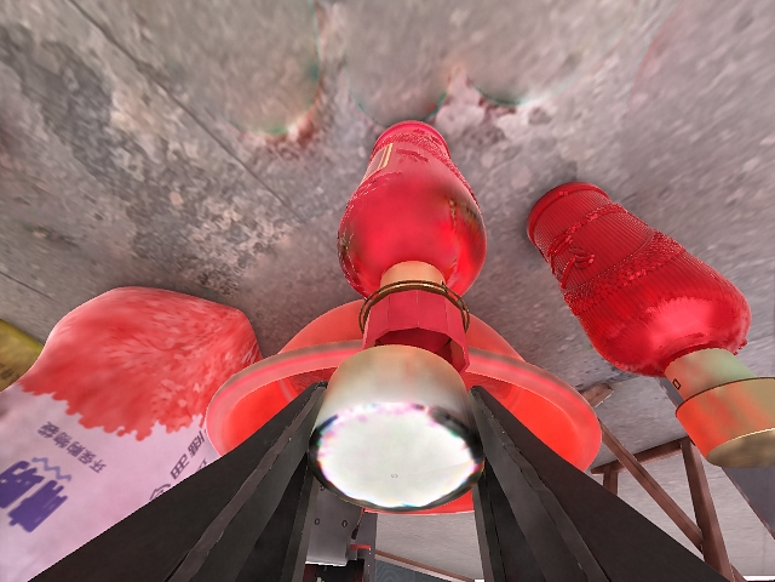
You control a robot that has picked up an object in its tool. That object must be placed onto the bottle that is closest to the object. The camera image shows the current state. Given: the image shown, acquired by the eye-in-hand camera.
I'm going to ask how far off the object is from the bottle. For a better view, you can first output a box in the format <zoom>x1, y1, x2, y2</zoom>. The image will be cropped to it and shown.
<zoom>260, 290, 530, 560</zoom>
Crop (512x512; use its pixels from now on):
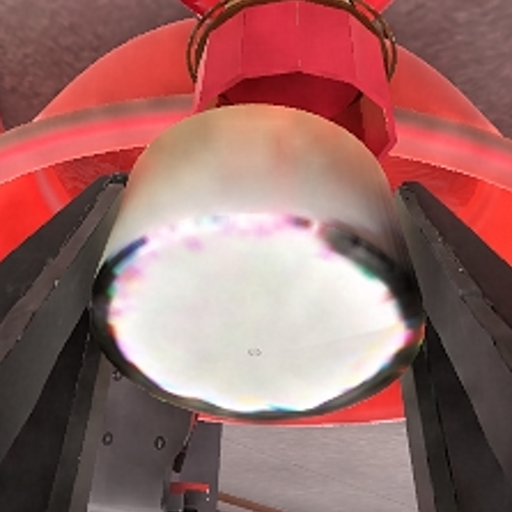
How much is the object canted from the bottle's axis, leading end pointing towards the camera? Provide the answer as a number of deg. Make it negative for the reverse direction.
-13
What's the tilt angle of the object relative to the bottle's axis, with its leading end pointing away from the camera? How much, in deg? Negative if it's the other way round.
+13
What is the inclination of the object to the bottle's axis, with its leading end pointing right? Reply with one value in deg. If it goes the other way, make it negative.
-1
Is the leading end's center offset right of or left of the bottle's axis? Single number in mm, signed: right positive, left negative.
-6.3
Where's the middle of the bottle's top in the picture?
(292, 137)
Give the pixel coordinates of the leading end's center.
(257, 206)
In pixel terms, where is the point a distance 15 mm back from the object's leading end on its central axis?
(255, 285)
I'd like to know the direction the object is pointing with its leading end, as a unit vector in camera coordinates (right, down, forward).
[0.05, -0.46, 0.89]
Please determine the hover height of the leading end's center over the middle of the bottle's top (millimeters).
14.9
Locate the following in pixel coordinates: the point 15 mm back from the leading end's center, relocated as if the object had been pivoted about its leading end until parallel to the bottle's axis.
(254, 297)
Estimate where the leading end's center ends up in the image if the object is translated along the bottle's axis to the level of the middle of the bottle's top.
(259, 135)
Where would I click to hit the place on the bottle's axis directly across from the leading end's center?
(293, 209)
